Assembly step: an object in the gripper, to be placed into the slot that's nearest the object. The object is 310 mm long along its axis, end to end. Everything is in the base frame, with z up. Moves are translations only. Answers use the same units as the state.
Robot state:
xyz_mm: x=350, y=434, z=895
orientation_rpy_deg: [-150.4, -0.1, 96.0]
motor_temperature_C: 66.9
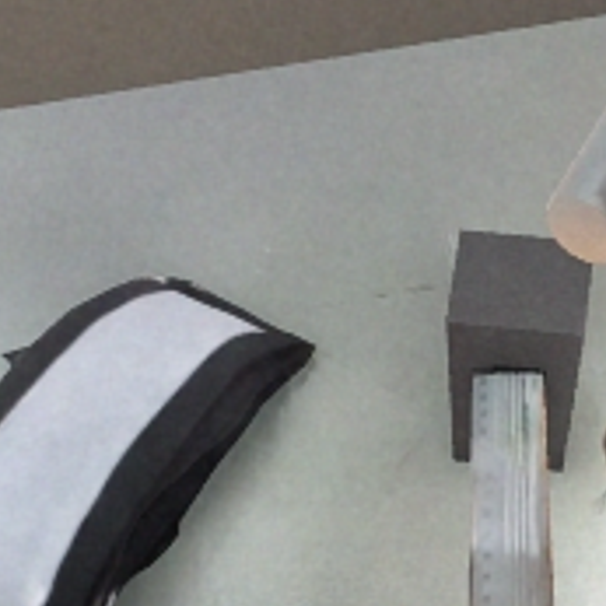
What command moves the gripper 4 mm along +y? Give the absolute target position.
x=350, y=438, z=895
